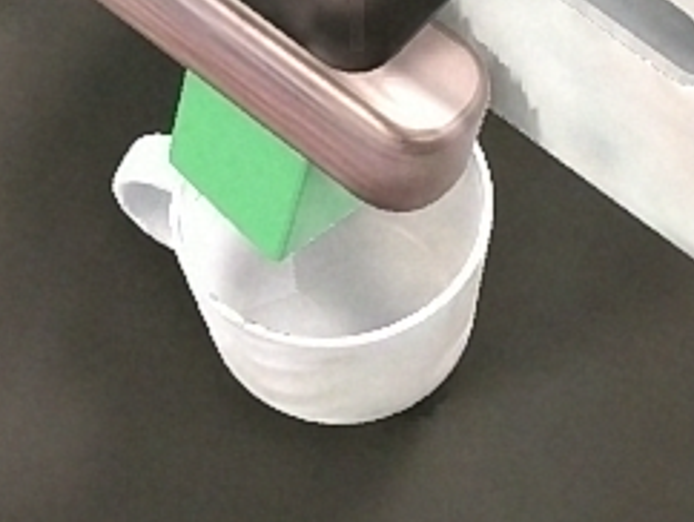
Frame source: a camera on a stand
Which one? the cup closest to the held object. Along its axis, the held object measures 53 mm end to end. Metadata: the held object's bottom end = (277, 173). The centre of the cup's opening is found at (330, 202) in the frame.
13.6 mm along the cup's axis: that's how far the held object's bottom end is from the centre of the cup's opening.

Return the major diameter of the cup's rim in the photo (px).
303
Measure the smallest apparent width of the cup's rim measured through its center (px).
263
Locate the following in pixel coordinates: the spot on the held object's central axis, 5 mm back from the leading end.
(281, 157)
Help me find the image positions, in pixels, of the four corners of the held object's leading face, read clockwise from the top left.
(162, 160), (279, 81), (391, 185), (275, 269)
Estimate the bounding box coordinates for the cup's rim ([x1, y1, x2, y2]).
[180, 73, 482, 338]
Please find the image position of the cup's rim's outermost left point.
(179, 222)
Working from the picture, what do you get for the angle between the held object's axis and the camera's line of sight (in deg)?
37
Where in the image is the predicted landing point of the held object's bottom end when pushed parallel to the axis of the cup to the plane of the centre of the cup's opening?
(282, 206)
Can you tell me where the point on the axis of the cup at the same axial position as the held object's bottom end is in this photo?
(326, 169)
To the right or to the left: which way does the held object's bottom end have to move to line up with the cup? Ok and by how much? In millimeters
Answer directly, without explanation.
9.4 mm right
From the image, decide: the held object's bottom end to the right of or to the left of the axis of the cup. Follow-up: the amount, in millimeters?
9.4 mm left
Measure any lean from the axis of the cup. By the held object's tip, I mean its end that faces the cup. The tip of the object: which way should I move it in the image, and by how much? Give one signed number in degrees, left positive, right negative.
-14°
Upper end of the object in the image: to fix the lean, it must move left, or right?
left
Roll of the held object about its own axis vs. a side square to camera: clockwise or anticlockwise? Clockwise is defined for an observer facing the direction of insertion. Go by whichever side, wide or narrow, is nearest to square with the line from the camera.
Clockwise
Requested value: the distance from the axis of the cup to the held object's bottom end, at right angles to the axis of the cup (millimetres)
9.4
